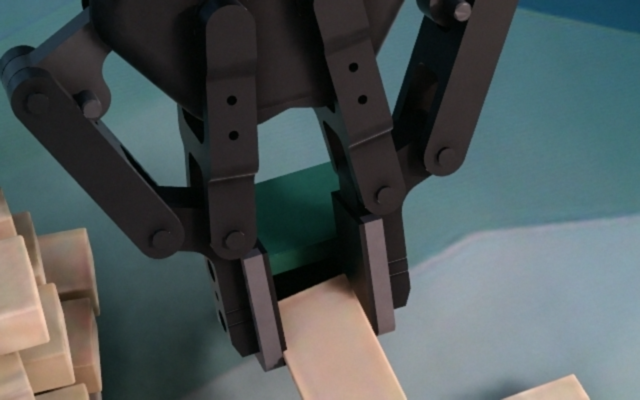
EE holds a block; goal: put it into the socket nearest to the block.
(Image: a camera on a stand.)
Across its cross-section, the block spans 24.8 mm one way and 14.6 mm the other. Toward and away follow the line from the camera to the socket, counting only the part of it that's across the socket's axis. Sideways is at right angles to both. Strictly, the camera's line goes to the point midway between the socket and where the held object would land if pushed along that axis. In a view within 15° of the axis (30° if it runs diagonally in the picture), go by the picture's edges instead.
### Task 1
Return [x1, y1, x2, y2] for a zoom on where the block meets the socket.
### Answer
[210, 200, 410, 400]
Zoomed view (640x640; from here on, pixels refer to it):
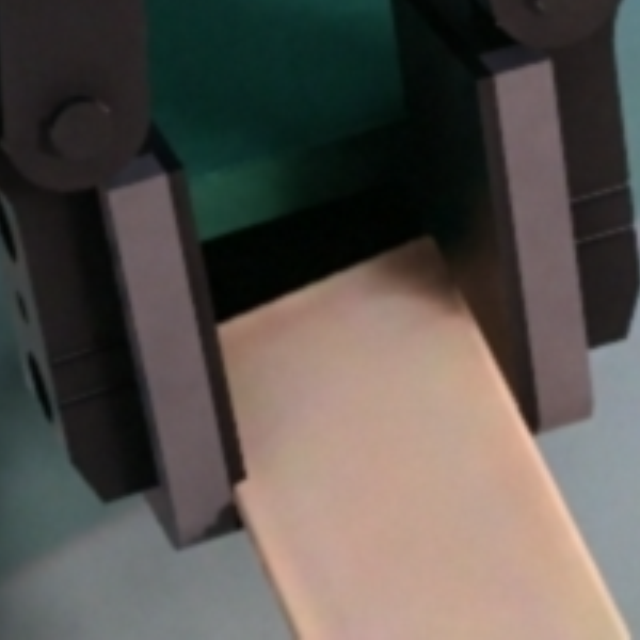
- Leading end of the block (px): (314, 329)
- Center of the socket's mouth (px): (327, 271)
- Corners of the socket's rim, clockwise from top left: (179, 248), (454, 161), (469, 294), (201, 381)
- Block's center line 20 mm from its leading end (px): (397, 508)
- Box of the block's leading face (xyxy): [165, 228, 457, 428]
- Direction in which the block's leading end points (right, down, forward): [-0.36, -0.71, 0.61]
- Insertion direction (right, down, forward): [-0.35, -0.53, 0.78]
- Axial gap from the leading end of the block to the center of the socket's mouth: 6 mm
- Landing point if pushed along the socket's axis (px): (289, 288)
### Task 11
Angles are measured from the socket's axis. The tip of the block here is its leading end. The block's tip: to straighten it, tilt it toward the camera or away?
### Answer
Away, by 13.6°.
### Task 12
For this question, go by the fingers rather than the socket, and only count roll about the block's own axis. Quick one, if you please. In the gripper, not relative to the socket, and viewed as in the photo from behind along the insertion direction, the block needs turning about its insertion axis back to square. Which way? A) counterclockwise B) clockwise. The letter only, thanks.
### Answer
B
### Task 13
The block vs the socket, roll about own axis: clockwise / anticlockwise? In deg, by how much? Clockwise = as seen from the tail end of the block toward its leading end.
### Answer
Anticlockwise, 10.5 degrees
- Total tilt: 14.3 degrees
